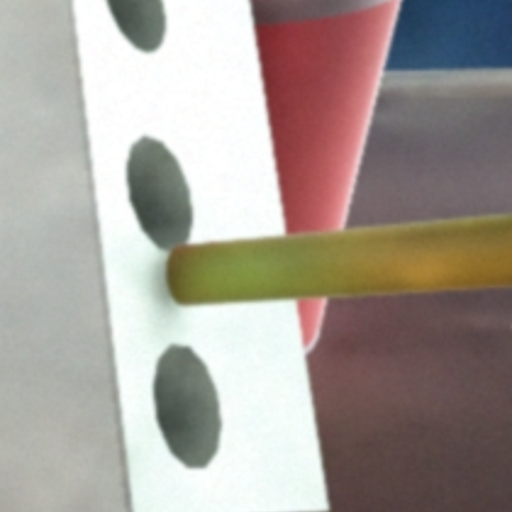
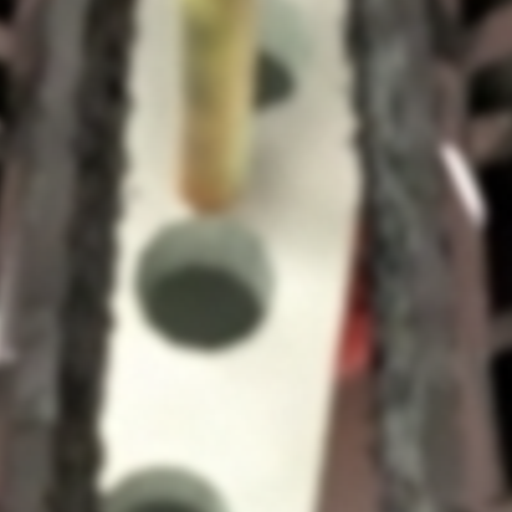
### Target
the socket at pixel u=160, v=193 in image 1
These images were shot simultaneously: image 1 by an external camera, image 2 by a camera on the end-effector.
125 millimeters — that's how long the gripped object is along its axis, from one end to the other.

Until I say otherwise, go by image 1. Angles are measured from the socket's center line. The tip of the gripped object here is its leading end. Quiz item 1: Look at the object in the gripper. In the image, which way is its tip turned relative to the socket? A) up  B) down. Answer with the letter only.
A
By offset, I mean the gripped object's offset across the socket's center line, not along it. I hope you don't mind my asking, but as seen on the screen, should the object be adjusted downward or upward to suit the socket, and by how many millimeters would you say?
Upward, 8.1 mm
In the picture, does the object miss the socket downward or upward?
It misses downward in the picture.
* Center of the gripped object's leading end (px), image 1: (181, 275)
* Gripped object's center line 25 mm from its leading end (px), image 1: (440, 255)
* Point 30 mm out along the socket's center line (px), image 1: (460, 110)
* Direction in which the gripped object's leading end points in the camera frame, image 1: [-0.79, 0.12, 0.60]
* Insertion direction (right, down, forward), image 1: [-0.77, 0.25, 0.59]
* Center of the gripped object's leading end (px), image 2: (210, 183)
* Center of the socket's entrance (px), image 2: (204, 283)
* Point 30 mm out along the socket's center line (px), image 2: (215, 179)
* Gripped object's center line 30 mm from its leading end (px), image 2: (217, 16)
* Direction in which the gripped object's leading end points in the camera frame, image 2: [-0.08, 0.49, 0.87]
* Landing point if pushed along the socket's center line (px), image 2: (209, 185)
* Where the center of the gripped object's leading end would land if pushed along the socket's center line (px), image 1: (176, 277)
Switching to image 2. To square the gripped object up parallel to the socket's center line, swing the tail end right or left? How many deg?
Right, 1 degree
